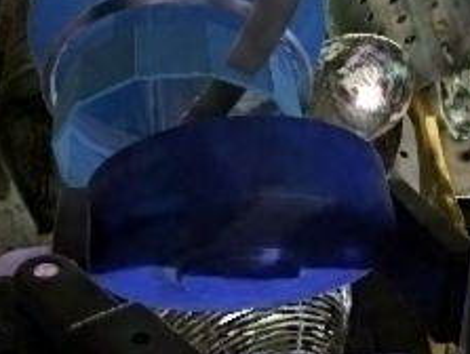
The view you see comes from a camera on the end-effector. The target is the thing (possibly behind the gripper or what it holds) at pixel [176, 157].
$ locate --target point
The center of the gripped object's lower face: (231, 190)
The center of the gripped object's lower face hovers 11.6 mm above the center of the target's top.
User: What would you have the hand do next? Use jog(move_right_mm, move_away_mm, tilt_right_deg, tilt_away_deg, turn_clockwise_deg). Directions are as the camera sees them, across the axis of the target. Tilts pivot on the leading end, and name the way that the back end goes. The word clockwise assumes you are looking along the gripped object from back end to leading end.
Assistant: jog(-13.4, 0.4, -1, -5, 0)
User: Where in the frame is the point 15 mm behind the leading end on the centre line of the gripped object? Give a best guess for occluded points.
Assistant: (239, 246)
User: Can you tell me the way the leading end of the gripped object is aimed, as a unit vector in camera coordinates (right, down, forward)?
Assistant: [-0.03, -0.82, 0.57]
